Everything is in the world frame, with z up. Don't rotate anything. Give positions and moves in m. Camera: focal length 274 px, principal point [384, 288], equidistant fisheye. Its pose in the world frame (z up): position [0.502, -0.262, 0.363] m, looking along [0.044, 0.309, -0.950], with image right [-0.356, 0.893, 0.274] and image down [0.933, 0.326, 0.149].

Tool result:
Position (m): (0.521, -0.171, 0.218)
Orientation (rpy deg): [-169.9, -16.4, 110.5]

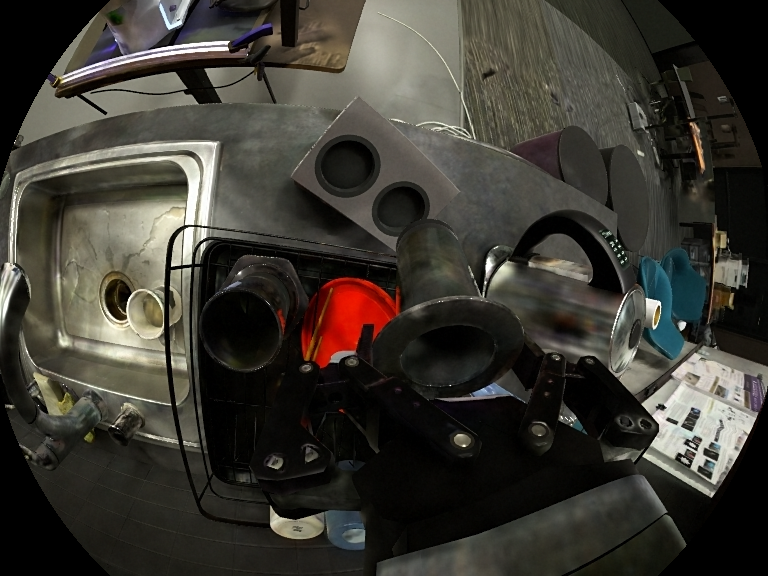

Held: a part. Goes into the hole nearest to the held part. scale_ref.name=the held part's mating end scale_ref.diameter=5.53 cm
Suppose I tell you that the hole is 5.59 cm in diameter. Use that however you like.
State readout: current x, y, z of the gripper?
(0.521, -0.171, 0.218)

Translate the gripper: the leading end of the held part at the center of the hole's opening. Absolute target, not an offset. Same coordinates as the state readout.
(0.482, -0.184, 0.145)

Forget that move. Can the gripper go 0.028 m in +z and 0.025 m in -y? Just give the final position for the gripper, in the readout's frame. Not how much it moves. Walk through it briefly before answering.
Now at (0.521, -0.171, 0.218)
Move by (0.000, -0.025, 0.028)
x: 0.521 + 0.000 = 0.521
y: -0.171 - 0.025 = -0.196
z: 0.218 + 0.028 = 0.246
Answer: (0.521, -0.196, 0.246)
